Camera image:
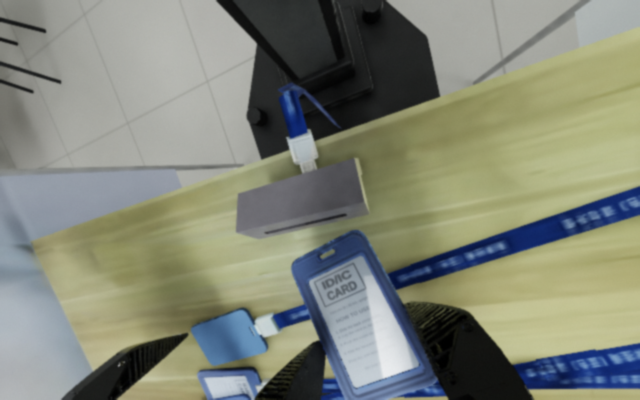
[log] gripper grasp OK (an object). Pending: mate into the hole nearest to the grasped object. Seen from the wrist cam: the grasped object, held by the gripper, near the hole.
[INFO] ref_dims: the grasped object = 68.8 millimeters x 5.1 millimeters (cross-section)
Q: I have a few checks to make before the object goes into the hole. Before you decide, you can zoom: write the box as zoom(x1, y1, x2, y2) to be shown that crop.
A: zoom(160, 70, 490, 400)
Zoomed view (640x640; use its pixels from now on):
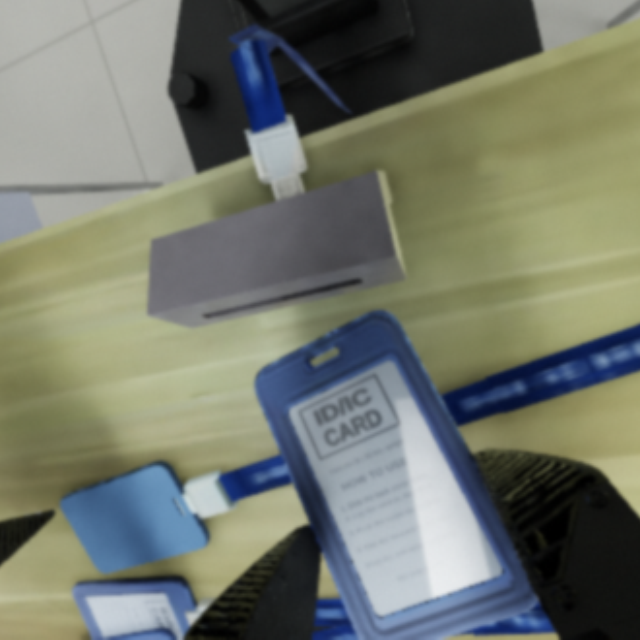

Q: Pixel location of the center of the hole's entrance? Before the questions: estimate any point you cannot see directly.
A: (278, 299)

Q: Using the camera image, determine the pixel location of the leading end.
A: (316, 339)

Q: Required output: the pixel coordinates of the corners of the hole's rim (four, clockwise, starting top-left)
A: (199, 315), (360, 277), (363, 282), (208, 318)

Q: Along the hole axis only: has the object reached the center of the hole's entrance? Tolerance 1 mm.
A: no

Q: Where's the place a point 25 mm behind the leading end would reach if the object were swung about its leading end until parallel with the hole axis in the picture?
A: (324, 402)

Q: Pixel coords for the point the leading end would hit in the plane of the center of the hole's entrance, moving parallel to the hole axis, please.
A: (311, 305)

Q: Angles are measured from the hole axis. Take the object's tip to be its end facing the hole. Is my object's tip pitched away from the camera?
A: No.

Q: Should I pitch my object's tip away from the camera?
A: Yes.

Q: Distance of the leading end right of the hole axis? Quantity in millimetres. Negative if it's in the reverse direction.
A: 13.7

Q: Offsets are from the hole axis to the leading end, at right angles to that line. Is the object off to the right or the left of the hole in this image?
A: The right

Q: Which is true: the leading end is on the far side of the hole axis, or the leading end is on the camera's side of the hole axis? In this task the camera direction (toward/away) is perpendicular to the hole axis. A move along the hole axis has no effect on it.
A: far side
